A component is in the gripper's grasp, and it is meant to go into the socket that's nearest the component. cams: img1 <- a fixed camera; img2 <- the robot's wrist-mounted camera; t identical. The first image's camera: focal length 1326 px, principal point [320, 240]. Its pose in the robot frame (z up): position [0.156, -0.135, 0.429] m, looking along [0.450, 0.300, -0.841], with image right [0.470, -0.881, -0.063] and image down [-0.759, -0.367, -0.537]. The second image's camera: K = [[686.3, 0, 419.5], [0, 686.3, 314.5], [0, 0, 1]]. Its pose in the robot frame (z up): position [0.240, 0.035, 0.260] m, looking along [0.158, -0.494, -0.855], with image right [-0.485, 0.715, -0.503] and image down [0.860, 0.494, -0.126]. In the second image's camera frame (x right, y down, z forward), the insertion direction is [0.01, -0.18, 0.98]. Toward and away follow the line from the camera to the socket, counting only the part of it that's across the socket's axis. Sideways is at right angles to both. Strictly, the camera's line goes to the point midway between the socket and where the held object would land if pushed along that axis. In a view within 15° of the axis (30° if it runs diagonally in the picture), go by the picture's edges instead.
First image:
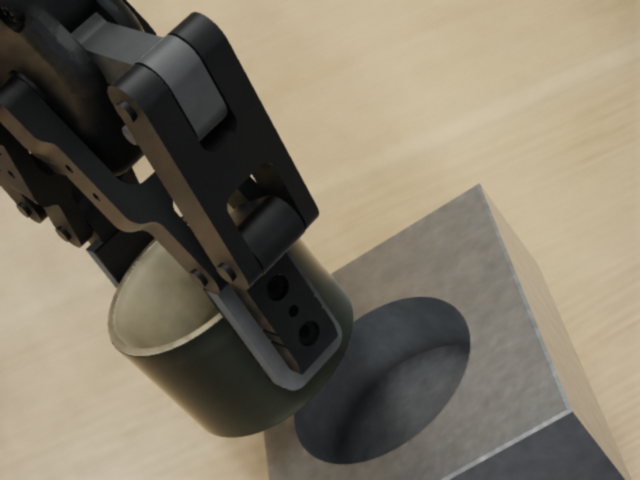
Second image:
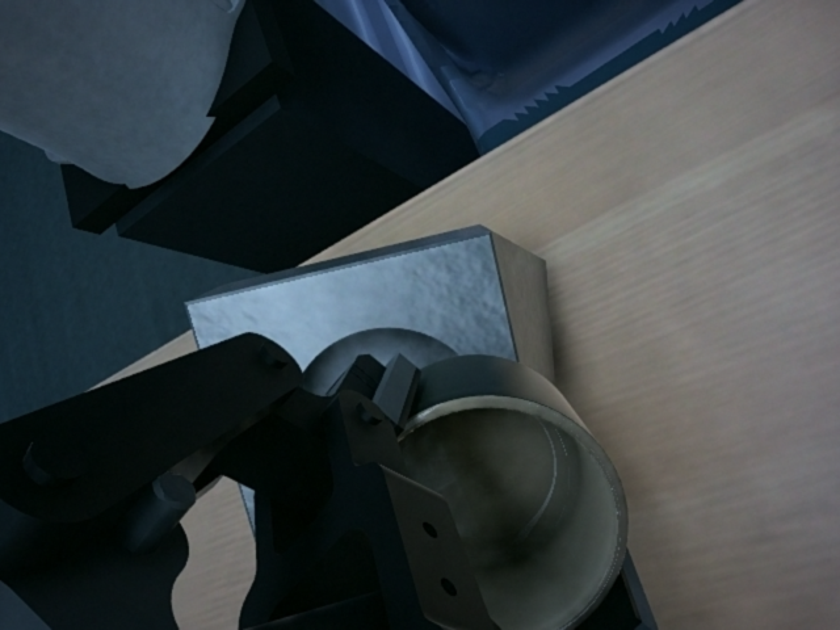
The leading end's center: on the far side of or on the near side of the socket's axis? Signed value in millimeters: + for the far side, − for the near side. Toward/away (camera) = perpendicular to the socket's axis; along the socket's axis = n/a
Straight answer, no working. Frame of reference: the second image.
+1

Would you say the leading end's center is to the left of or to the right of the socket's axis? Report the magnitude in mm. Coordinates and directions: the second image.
Right, 23 mm

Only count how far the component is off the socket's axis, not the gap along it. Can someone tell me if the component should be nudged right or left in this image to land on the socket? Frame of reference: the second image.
It should be nudged left.

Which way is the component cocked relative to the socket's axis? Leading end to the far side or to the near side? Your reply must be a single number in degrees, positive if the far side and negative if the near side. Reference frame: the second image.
0
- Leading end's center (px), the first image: [272, 358]
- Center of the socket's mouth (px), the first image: [379, 377]
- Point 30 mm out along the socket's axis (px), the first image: [321, 310]
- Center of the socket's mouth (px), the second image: [389, 427]
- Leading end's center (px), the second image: [474, 458]
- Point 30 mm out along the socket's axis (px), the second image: [382, 469]
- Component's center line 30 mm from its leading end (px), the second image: [483, 512]
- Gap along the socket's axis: 20 mm
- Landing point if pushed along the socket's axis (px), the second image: [469, 431]
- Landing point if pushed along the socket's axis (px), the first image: [312, 400]
